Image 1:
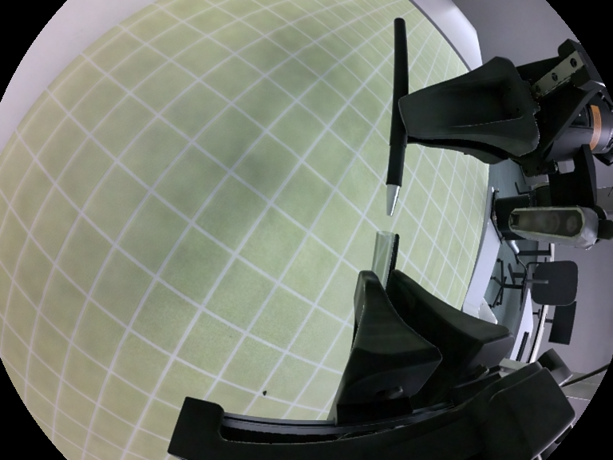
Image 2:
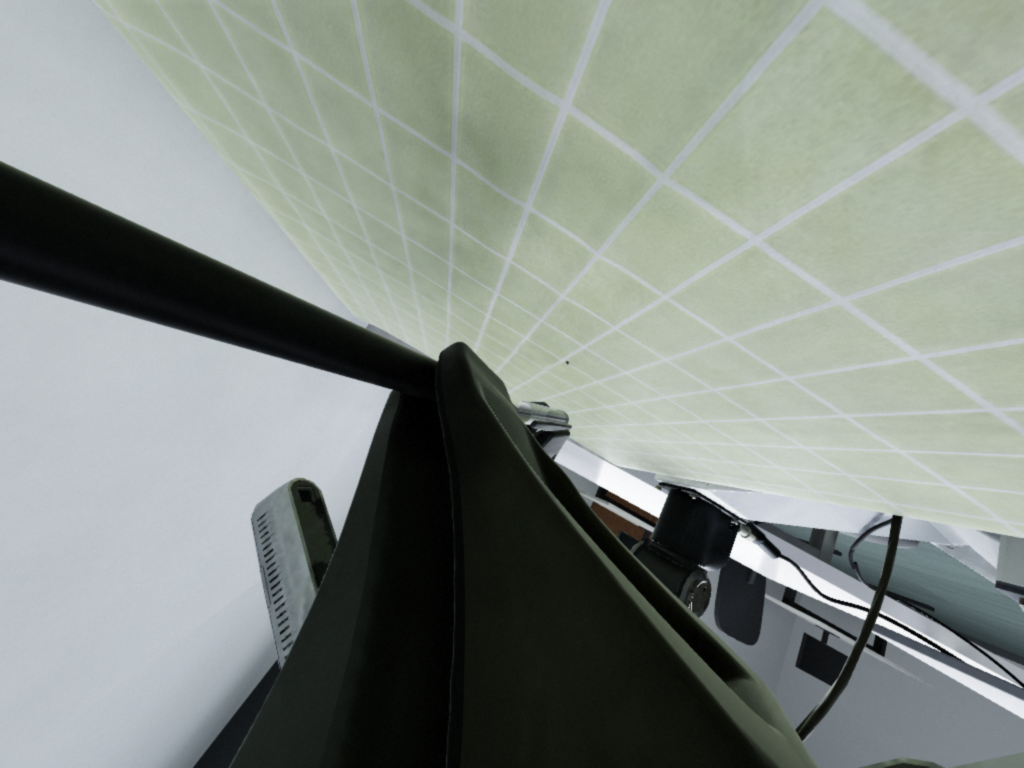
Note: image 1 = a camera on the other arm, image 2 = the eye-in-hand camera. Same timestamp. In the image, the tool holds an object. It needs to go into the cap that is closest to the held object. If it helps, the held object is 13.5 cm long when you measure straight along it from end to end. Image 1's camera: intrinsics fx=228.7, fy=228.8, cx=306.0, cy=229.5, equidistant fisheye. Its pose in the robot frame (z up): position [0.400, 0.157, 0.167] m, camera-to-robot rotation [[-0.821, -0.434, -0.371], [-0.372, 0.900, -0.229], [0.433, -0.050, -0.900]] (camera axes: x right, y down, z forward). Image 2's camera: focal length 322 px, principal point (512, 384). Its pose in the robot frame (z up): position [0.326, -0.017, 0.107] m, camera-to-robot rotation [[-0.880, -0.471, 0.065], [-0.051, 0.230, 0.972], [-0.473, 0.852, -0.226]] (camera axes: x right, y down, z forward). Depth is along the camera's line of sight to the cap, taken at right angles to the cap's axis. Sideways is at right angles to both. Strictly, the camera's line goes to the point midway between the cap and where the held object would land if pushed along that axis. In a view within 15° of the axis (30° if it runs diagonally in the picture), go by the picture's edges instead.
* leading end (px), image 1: (389, 215)
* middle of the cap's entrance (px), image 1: (385, 233)
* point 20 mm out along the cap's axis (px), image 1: (390, 194)
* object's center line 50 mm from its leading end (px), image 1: (399, 123)
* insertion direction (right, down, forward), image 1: [-0.05, 0.97, 0.25]
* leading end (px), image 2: (514, 410)
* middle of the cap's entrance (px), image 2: (522, 412)
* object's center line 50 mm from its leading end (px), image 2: (448, 386)
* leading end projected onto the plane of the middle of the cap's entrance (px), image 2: (525, 412)
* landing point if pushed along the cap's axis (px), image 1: (387, 232)

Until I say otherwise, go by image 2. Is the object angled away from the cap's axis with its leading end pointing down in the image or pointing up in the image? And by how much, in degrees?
down, 4°

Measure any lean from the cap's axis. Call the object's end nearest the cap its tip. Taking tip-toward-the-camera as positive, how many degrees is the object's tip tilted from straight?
-10 degrees

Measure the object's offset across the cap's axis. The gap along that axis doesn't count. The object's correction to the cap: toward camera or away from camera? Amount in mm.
Away from camera, 2 mm.

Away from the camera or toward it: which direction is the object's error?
Toward the camera.

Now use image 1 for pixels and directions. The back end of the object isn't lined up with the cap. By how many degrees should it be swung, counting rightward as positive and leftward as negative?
-2°

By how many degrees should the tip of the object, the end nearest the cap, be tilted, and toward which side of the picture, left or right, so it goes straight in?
2° to the right

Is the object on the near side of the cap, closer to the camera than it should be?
No
